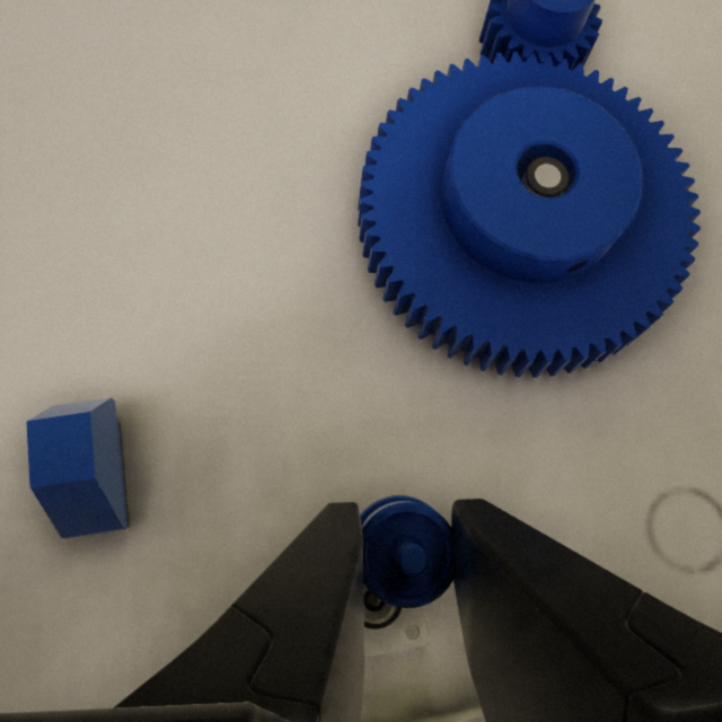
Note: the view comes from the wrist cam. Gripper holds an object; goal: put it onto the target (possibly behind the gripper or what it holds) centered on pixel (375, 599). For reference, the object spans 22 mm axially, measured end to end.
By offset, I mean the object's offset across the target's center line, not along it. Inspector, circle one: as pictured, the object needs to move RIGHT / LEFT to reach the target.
Left
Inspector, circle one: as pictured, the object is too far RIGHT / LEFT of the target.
Right
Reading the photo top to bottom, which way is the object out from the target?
Toward the top
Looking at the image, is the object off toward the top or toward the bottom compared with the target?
It's off toward the top of the image.
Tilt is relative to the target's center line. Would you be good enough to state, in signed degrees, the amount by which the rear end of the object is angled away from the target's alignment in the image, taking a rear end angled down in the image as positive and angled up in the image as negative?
+8.8°
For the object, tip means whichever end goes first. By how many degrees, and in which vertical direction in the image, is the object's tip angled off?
8.8° up
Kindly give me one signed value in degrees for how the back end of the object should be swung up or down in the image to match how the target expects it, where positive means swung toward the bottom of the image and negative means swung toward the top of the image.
-8.8°
